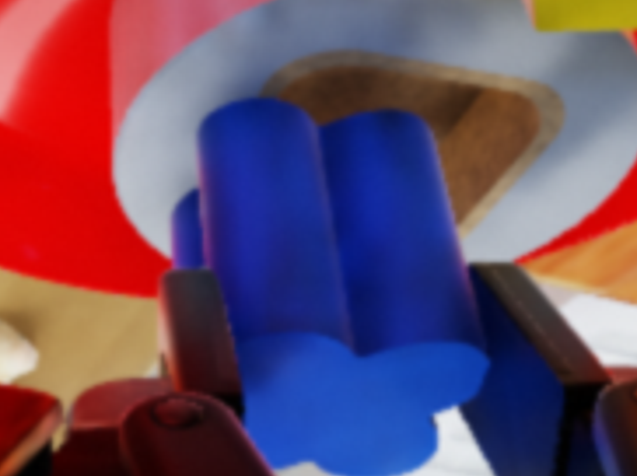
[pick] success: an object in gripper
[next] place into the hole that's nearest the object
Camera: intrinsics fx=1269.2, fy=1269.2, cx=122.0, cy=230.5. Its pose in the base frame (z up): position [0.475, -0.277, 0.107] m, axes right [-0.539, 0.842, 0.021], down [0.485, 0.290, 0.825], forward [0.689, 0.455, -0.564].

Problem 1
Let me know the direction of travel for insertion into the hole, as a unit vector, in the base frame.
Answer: [0.00, 0.00, -1.00]

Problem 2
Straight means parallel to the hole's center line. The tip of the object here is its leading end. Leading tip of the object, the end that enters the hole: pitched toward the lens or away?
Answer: Away

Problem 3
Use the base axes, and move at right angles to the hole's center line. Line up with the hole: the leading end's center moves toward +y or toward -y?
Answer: +y

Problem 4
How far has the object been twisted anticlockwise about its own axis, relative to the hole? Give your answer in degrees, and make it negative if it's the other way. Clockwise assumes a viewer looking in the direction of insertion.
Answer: 6.1

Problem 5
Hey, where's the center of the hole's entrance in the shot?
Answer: [375, 165]

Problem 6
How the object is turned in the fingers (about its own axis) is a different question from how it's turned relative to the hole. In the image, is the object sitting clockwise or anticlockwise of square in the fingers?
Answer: clockwise

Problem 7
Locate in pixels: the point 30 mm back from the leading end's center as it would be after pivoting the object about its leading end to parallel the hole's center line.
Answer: [319, 362]

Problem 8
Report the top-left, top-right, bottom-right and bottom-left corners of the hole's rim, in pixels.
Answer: [302, 53], [567, 101], [434, 254], [205, 221]

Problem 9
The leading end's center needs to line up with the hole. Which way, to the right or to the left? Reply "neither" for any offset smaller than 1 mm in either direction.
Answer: right

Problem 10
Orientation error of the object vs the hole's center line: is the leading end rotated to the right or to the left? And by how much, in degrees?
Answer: left, 1.5 deg

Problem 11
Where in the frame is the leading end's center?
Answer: [297, 185]

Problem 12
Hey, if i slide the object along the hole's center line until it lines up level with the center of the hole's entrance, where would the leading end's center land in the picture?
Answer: [296, 176]

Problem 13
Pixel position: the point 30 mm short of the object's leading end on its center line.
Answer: [323, 352]

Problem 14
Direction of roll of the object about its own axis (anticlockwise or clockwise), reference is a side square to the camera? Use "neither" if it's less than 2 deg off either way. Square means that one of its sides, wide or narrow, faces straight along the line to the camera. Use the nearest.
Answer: clockwise

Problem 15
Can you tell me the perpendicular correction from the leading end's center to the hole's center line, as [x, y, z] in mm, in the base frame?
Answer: [-8.3, 8.5, 0.0]
